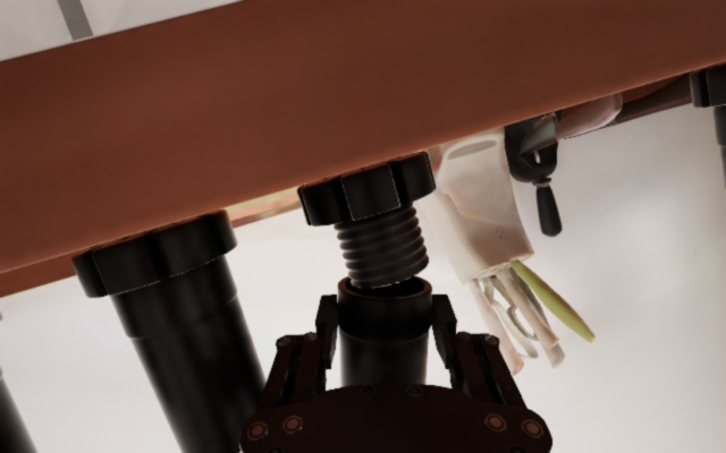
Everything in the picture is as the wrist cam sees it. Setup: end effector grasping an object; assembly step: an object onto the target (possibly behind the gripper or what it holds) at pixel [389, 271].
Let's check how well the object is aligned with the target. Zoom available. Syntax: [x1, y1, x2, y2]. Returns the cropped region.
[280, 220, 490, 430]
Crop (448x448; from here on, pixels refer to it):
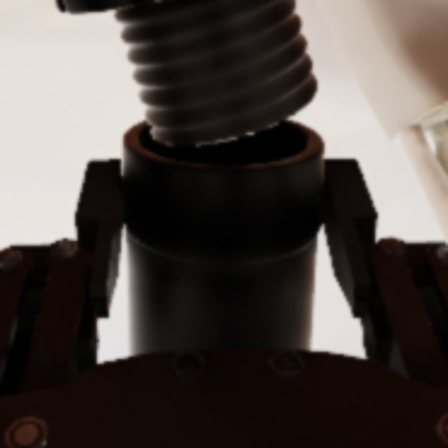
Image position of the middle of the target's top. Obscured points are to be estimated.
(233, 109)
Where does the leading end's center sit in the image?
(222, 136)
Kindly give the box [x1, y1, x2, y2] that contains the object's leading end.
[122, 108, 324, 171]
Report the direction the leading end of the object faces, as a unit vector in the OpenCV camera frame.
[0.01, -0.99, -0.16]
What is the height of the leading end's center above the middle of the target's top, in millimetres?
7.6 mm
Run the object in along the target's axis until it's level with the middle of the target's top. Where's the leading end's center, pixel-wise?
(213, 103)
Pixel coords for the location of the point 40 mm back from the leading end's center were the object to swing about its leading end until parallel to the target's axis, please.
(270, 300)
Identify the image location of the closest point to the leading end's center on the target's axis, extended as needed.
(243, 143)
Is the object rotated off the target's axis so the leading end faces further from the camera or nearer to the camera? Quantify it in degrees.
Further, 1°
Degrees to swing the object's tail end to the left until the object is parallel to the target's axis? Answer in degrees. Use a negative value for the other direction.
-16
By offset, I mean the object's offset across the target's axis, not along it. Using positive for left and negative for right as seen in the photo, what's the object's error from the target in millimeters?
+3.7 mm
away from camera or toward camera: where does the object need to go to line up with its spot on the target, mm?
toward camera, 7.9 mm
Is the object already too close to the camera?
No
